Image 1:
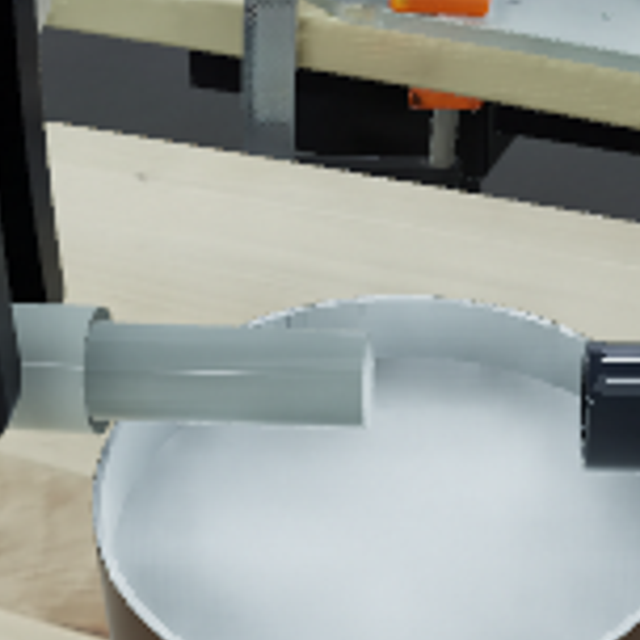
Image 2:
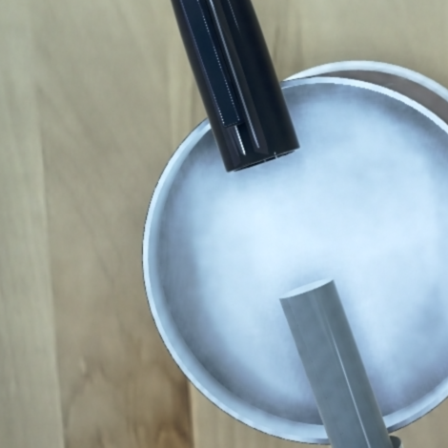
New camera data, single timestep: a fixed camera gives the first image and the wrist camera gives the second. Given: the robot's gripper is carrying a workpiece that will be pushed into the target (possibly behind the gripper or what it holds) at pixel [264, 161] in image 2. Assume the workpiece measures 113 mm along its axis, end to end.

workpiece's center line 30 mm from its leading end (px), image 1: [69, 369]
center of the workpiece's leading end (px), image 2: [306, 288]

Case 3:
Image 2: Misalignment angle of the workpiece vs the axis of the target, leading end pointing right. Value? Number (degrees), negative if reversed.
-0.9
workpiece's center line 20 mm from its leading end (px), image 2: [349, 411]
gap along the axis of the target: 21 mm
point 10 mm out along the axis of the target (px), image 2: [284, 221]

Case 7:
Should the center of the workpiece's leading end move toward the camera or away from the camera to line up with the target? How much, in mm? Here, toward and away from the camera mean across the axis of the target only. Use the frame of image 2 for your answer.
away, 3 mm
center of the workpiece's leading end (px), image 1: [368, 380]
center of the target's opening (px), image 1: [583, 406]
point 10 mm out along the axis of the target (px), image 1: [479, 403]

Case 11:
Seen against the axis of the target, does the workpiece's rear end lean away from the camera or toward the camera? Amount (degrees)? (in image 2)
toward, 1.0 deg
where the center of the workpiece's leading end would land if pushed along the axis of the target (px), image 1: [584, 386]
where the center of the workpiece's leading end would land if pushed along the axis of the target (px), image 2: [263, 160]
